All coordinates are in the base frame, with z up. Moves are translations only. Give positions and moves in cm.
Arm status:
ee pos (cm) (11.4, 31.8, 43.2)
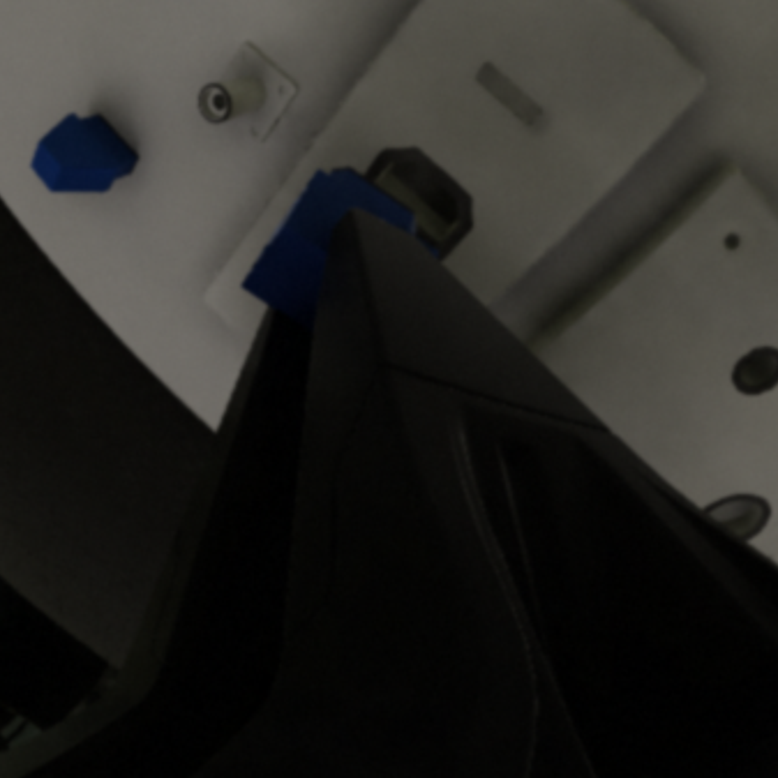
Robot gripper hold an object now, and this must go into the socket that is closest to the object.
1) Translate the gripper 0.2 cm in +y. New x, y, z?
(11.4, 32.0, 43.2)
